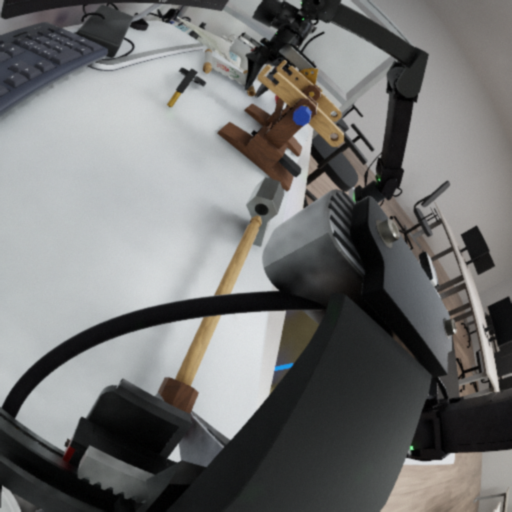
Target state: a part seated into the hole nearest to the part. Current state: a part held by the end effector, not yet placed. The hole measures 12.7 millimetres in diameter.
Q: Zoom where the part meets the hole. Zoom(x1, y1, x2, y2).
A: zoom(210, 170, 310, 270)
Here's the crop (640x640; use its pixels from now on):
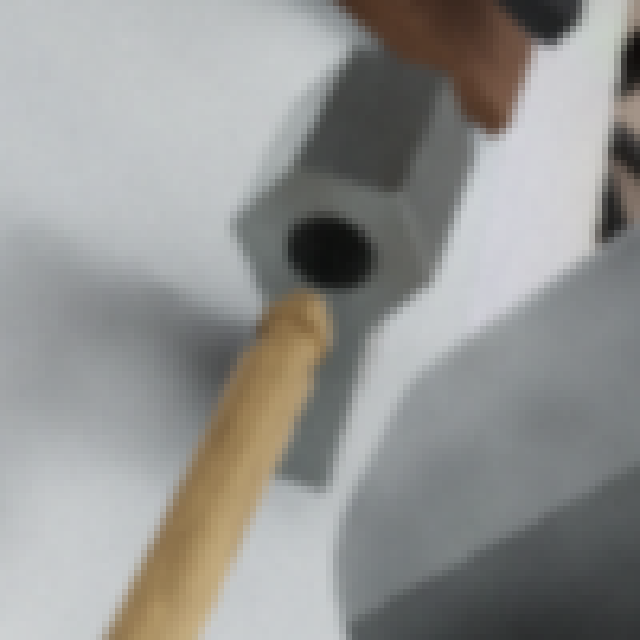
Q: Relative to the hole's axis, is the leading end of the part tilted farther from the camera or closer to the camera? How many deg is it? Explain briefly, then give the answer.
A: Leading end at (307, 305)
50 mm back along its center line: (186, 565)
If it were straight, that would be at (199, 556)
The difference has a component of 14.0 px farther from the camera
At about 5.6 px/mm, that's 14.0 / 5.6 = 2.5 mm
Its tail end leans asin(2.5 / 50) = 3° that way, so its leading end points closer to the camera
Final answer: Closer, 3 deg
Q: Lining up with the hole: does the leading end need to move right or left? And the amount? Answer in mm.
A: 0.0 mm
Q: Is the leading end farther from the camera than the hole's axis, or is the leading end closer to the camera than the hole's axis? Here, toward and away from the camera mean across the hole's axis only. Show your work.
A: Leading end at (307, 305), hole at (330, 253)
Gap along the axis ≈ 5.2 mm
Pushed straight in, it lands at (316, 284)
Its miss has a component of 33.7 px farther from the camera
Scale that way ≈ 5.64 px/mm
Offset = 33.7 / 5.64 = 6.0 mm
Final answer: Farther
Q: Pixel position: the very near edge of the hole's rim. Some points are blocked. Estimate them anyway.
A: (345, 219)
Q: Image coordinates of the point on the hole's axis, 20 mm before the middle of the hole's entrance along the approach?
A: (292, 340)
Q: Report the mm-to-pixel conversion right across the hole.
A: 7.3
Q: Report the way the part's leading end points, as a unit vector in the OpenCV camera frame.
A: [0.29, -0.71, 0.64]
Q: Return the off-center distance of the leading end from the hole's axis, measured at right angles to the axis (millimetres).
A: 6.0 mm
